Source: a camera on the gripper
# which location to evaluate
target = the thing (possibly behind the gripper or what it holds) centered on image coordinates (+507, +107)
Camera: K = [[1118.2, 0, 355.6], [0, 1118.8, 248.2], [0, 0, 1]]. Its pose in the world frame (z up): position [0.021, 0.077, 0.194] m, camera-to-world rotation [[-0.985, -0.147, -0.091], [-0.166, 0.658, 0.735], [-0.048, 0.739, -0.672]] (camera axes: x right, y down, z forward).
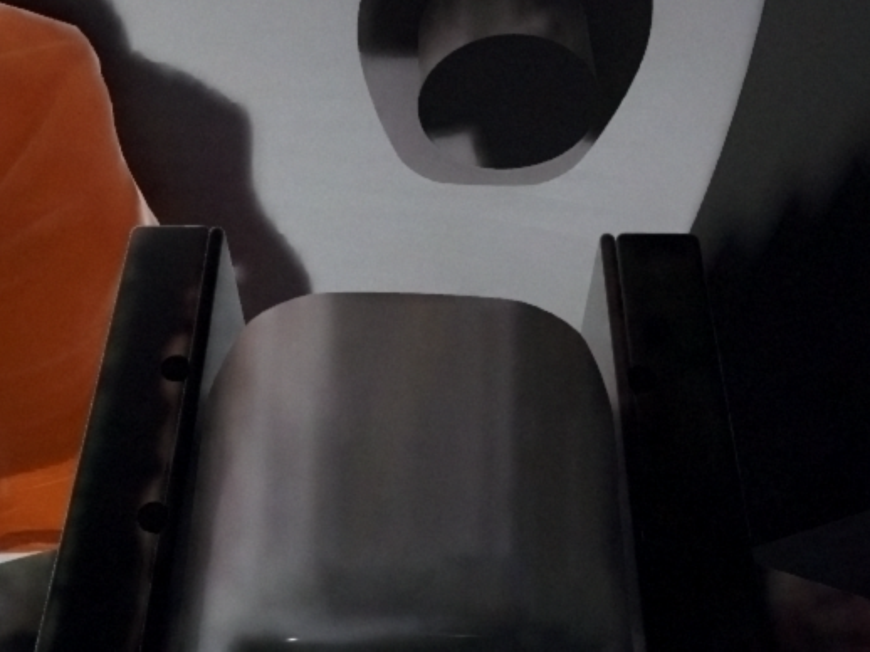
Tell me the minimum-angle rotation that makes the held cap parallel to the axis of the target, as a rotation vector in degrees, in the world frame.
[4, 1, 0]

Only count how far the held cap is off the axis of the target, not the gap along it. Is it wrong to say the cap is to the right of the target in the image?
Yes

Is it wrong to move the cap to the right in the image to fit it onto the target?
No

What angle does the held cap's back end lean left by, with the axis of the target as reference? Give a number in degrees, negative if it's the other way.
0

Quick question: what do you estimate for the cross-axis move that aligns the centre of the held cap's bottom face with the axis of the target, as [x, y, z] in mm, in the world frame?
[-9.2, -2.1, 0.0]

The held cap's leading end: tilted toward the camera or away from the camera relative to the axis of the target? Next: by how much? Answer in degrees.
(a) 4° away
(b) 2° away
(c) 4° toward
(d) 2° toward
c

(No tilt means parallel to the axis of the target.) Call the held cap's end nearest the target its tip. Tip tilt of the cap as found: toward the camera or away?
As found, the tip is tilted 4° toward the camera.

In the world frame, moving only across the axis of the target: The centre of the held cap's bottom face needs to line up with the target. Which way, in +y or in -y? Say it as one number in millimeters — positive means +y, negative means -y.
-2.1

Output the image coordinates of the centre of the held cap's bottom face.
[405, 464]

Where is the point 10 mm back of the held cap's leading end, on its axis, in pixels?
[403, 592]

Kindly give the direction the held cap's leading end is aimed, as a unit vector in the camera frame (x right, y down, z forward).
[0.04, -0.79, 0.61]

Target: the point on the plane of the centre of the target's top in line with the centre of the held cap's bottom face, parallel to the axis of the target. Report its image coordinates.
[413, 108]
